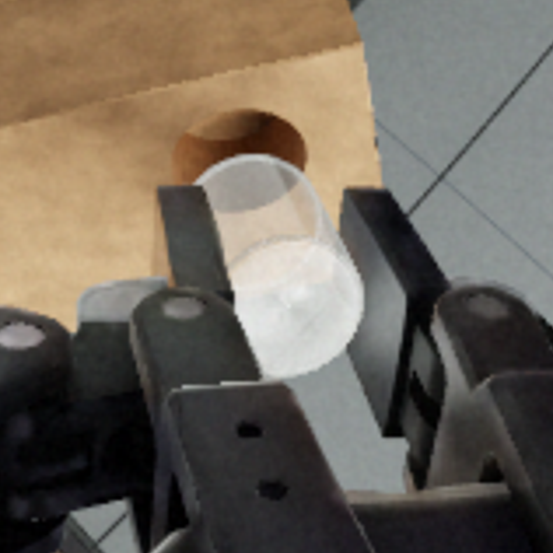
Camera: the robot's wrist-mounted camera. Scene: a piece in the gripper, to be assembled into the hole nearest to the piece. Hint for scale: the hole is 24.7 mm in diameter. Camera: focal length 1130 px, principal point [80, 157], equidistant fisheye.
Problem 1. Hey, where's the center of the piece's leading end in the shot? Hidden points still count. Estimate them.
[250, 223]
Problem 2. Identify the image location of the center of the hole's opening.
[238, 163]
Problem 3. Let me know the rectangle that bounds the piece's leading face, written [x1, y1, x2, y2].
[179, 154, 321, 290]
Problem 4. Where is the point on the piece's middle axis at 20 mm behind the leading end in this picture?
[271, 269]
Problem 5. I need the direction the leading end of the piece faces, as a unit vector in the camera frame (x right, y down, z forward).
[-0.01, -0.29, 0.96]
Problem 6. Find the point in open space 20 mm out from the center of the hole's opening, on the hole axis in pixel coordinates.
[252, 243]
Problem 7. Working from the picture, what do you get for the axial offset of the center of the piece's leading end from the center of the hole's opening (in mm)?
17.5 mm
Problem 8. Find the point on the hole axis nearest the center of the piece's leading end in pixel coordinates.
[250, 232]
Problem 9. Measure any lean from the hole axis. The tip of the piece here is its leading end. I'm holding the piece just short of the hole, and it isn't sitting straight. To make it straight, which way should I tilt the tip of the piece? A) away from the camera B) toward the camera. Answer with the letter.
B
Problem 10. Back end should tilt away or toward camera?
away
